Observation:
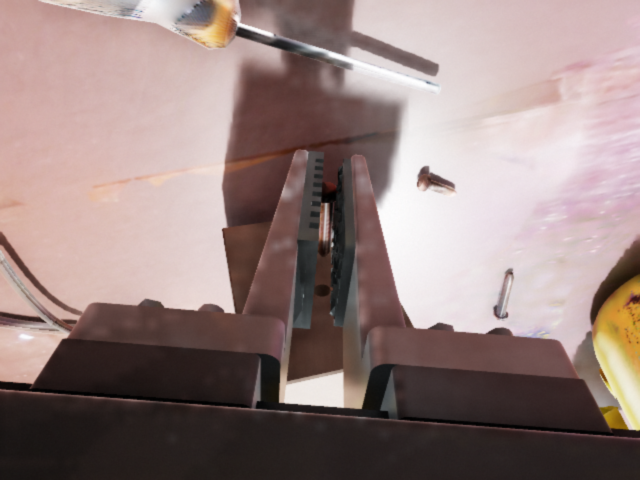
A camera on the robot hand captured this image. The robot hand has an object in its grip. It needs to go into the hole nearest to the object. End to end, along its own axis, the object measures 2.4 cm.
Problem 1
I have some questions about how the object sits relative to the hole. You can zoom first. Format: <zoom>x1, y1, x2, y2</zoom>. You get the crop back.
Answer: <zoom>230, 170, 400, 340</zoom>
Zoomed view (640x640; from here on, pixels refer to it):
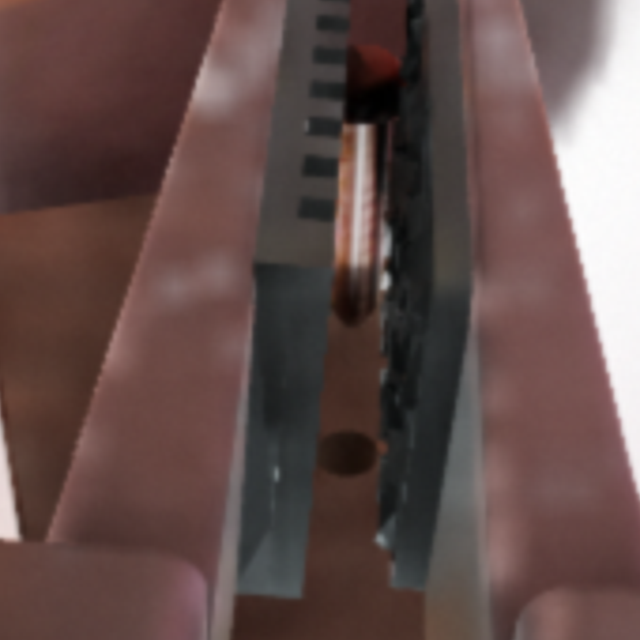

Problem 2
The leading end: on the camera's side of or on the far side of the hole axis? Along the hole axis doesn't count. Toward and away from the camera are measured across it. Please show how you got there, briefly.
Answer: Leading end at (352,318), hole at (347,453)
Gap along the axis ≈ 13.3 mm
Pushed straight in, it lands at (347,437)
Its miss has a component of 16.0 px away from the camera
Scale that way ≈ 8.66 px/mm
Offset = 16.0 / 8.66 = 1.8 mm
Answer: far side

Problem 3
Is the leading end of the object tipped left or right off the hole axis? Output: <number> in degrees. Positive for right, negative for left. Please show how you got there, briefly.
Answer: Leading end at (352,318)
20 mm back along its center line: (360,111)
If it were straight, that would be at (362,108)
The difference has a component of 1.4 px left
At about 14.07 px/mm, that's 1.4 / 14.07 = 0.1 mm
Its rear end leans asin(0.1 / 20) = 0° that way
Answer: 0

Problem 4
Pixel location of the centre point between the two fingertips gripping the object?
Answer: (362,86)

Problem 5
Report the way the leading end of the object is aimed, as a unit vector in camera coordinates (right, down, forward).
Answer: [-0.02, 0.76, 0.65]

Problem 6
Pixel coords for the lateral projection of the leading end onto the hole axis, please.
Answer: (352,334)

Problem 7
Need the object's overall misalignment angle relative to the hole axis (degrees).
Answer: 1 degree
